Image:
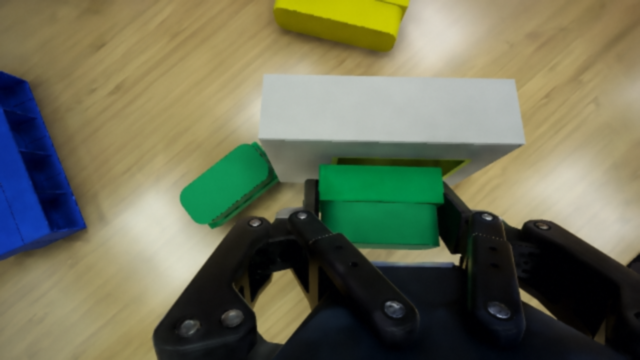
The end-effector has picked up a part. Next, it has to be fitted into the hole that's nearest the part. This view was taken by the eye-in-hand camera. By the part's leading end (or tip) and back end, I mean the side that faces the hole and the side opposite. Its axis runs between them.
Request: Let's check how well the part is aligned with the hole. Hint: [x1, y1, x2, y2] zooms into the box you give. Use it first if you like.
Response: [190, 20, 530, 360]
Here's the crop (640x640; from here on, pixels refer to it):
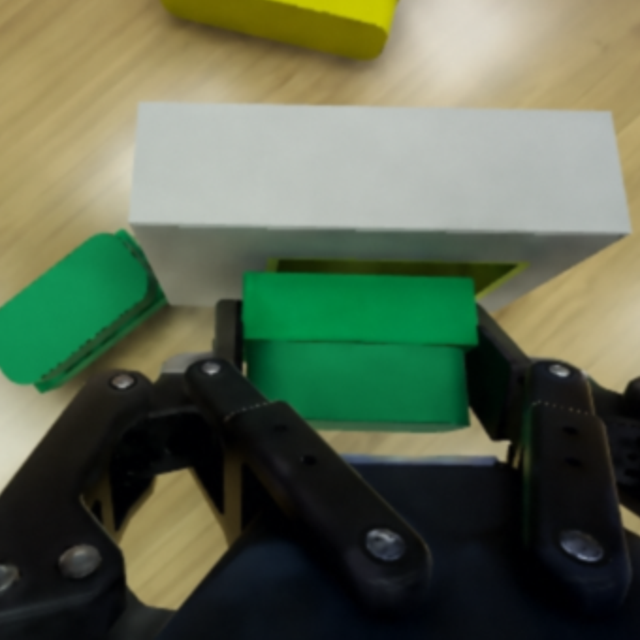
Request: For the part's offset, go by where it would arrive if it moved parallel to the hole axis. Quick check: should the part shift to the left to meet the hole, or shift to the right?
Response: It should shift to the right.
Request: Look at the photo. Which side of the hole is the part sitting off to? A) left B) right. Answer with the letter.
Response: A
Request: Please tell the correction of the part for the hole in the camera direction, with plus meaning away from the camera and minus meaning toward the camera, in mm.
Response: +7.5 mm
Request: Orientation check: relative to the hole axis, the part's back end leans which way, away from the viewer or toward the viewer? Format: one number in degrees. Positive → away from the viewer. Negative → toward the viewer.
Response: -2
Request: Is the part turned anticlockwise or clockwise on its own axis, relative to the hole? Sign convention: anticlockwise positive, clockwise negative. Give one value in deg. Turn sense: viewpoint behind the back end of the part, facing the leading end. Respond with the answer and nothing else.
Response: 0
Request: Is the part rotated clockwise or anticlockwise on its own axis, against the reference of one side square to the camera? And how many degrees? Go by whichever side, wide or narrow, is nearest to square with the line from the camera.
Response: 11 degrees clockwise
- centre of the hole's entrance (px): [383, 280]
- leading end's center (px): [348, 292]
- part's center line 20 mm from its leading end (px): [350, 358]
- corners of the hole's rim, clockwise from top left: [278, 259], [520, 264], [470, 298], [272, 294]
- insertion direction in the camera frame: [0.02, -0.96, 0.27]
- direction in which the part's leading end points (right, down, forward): [0.03, -0.95, 0.31]
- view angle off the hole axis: 73 degrees
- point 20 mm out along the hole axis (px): [386, 344]
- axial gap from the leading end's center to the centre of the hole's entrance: 5.5 mm
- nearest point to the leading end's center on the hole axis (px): [384, 298]
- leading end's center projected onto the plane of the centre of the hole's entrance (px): [347, 274]
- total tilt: 2 degrees
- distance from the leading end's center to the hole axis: 13.1 mm
